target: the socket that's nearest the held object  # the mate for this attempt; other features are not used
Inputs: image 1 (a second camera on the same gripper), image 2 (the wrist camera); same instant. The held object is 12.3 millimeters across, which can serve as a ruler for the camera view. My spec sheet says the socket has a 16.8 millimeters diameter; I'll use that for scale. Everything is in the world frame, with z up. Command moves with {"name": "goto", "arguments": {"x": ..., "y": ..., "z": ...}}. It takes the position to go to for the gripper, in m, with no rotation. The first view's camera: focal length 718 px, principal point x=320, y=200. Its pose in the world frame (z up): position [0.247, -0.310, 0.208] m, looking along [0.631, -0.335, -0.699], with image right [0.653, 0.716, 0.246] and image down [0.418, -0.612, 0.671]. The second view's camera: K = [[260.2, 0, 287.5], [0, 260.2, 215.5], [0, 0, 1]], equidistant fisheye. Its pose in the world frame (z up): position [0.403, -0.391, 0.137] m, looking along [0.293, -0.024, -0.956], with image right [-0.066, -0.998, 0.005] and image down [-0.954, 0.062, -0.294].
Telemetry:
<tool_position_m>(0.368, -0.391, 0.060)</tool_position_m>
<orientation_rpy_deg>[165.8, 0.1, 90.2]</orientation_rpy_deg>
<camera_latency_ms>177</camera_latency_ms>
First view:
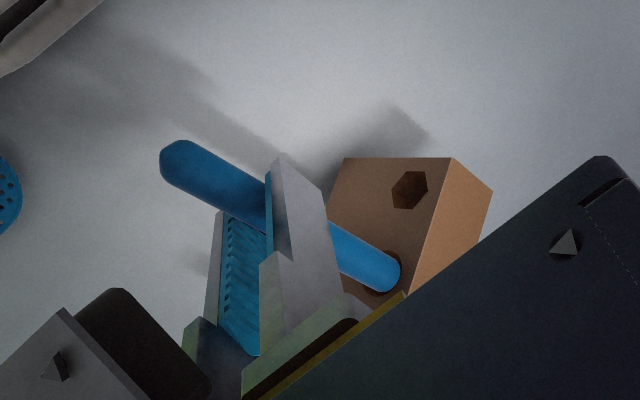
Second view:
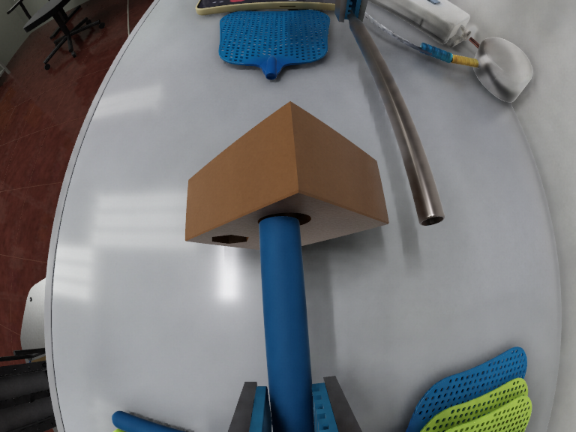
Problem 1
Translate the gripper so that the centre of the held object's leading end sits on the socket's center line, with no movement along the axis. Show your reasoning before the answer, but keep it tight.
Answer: Now at (0.368, -0.391, 0.060)
Move by (0.000, -0.002, -0.003)
x: 0.368 + 0.000 = 0.368
y: -0.391 - 0.002 = -0.393
z: 0.060 - 0.003 = 0.057
=> {"name": "goto", "arguments": {"x": 0.368, "y": -0.393, "z": 0.057}}
